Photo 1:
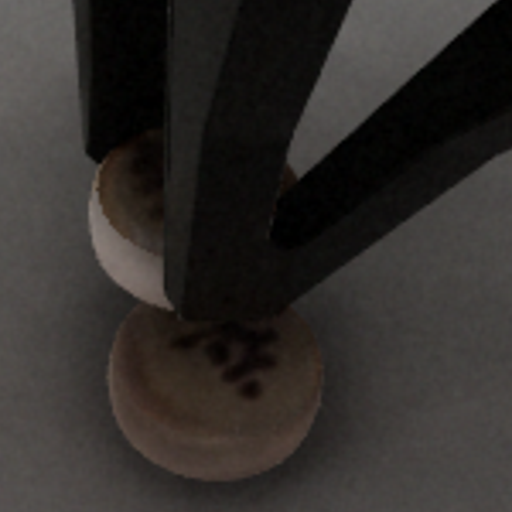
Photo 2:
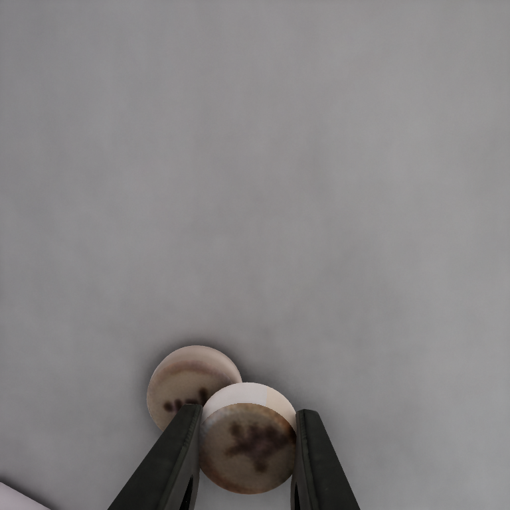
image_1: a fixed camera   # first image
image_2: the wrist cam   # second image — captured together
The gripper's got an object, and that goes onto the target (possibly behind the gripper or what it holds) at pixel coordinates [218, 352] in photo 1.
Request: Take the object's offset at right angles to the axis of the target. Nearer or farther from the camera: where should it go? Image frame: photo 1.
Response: nearer

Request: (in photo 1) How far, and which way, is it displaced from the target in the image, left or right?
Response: 5 mm left

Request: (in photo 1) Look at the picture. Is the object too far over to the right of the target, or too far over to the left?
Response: left

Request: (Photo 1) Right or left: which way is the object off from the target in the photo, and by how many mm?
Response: Left, 5 mm
